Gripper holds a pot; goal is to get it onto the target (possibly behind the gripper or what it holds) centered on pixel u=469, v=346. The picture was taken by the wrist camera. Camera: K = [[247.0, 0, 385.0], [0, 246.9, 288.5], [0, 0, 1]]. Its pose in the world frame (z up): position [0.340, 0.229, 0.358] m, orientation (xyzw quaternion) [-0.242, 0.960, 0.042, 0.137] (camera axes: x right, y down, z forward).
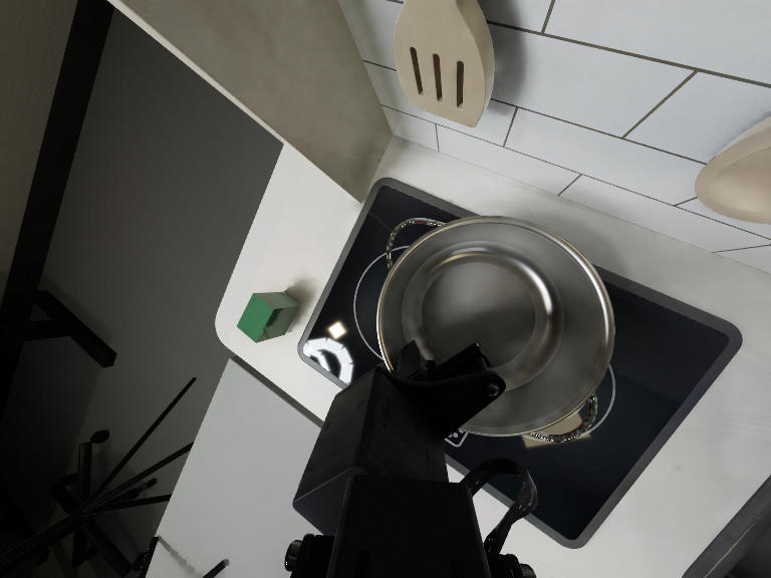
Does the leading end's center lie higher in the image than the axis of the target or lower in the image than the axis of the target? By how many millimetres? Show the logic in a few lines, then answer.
Leading end at (474, 315), target at (469, 346)
Gap along the axis ≈ 12.2 mm
Pushed straight on, it lands at (473, 313)
Its miss has a component of 32.8 px toward the top of the picture
Scale that way ≈ 1.24 px/mm
Offset = 32.8 / 1.24 = 26.5 mm
So: higher, 26.5 mm
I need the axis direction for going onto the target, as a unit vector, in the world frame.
[0.00, 0.00, -1.00]
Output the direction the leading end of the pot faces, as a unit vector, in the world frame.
[-0.01, 0.01, -1.00]
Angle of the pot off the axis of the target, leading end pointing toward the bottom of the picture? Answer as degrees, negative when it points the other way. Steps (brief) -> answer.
Leading end at (474, 315)
50 mm back along its center line: (480, 325)
If it were straight, that would be at (480, 326)
The difference has a component of 1.1 px toward the top of the picture
At about 1.78 px/mm, that's 1.1 / 1.78 = 0.6 mm
Its tail end leans asin(0.6 / 50) = 1° that way, so its leading end points toward the bottom of the picture
So: 1
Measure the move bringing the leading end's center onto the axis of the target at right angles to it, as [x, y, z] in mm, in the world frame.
[-9.5, 24.9, 0.0]
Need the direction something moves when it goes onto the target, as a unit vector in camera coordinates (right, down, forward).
[0.28, -0.02, 0.96]
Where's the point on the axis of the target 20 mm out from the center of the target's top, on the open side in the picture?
(470, 352)
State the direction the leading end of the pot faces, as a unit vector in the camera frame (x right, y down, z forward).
[0.28, 0.00, 0.96]
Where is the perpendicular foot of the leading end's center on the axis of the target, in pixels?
(469, 350)
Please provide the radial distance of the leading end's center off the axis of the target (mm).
26.7 mm
